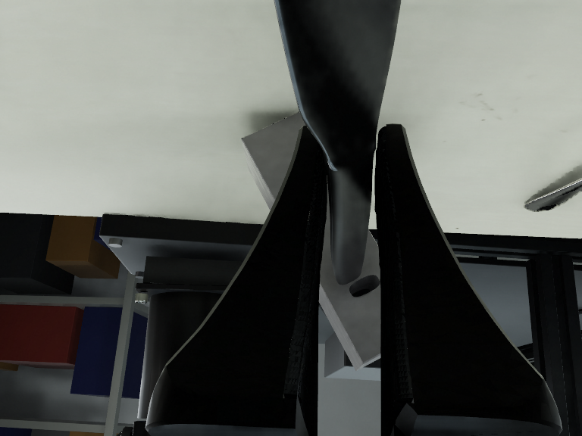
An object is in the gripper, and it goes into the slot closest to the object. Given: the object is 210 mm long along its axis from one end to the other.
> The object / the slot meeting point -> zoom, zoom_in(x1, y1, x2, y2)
zoom_in(280, 230, 400, 350)
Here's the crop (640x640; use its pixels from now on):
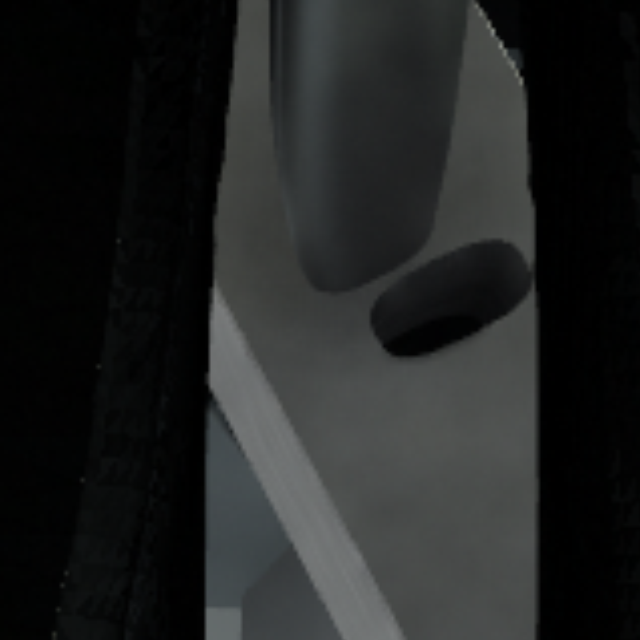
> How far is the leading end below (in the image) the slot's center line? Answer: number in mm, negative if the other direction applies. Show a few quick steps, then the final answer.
Leading end at [365, 250], slot at [450, 297]
Gap along the axis ≈ 4.9 mm
Pushed straight in, it lands at [360, 266]
Its miss has a component of 31.5 px toward the top of the picture
Scale that way ≈ 13.63 px/mm
Offset = 31.5 / 13.63 = 2.3 mm
Final answer: -2.3
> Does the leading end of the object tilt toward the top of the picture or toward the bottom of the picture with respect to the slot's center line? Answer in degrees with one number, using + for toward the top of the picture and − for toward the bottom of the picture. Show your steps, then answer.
Leading end at [365, 250]
50 mm back along its center line: [367, 40]
If it were straight, that would be at [427, 39]
The difference has a component of 0.6 px toward the top of the picture
At about 17.24 px/mm, that's 0.6 / 17.24 = 0.0 mm
Its rear end leans asin(0.0 / 50) = 0° that way
Final answer: 0
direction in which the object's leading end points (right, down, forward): [0.09, 0.33, 0.94]
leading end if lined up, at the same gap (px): [457, 282]
